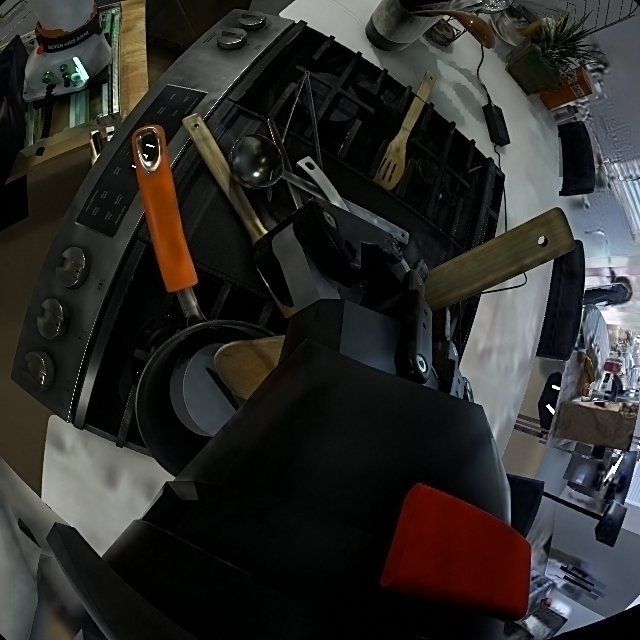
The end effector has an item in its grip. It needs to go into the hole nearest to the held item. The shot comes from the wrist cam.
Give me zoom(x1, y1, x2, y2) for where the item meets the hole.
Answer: zoom(170, 320, 290, 440)
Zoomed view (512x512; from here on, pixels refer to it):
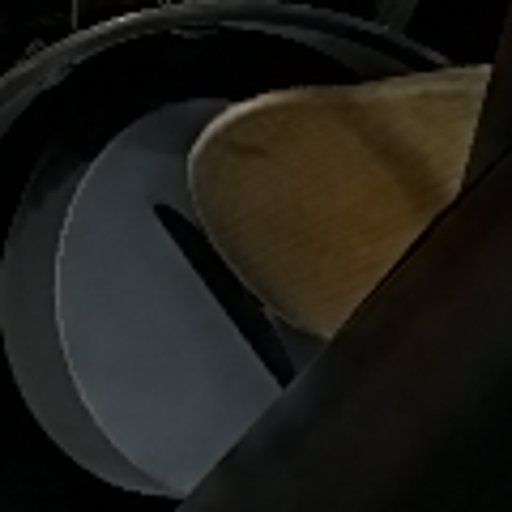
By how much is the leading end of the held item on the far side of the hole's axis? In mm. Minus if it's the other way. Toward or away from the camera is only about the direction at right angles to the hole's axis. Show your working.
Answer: Leading end at [236, 264], hole at [236, 299]
Gap along the axis ≈ 5.3 mm
Pushed straight in, it lands at [223, 266]
Its miss has a component of 7.5 px closer to the camera
Scale that way ≈ 3.53 px/mm
Offset = 7.5 / 3.53 = 2.1 mm
Answer: -2.1
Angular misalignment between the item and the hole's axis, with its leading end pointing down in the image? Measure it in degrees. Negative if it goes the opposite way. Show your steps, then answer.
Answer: Leading end at [236, 264]
50 mm back along its center line: [371, 208]
If it were straight, that would be at [380, 242]
The difference has a component of 35.1 px up in the image
At about 5.03 px/mm, that's 35.1 / 5.03 = 7.0 mm
Its rear end leans asin(7.0 / 50) = 8° that way, so its leading end points down in the image
Answer: 8
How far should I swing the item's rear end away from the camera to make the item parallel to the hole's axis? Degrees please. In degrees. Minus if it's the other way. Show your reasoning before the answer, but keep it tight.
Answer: Leading end at [236, 264]
50 mm back along its center line: [371, 208]
If it were straight, that would be at [380, 242]
The difference has a component of 2.4 px closer to the camera
At about 3.75 px/mm, that's 2.4 / 3.75 = 0.6 mm
Its rear end leans asin(0.6 / 50) = 1° that way, so its leading end points farther from the camera
Answer: 1
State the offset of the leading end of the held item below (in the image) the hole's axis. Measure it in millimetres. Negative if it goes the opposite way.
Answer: -7.8
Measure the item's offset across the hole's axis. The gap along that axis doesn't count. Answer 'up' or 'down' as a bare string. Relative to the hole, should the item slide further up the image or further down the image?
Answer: down
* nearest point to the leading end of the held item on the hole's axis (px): [249, 297]
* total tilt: 8 deg
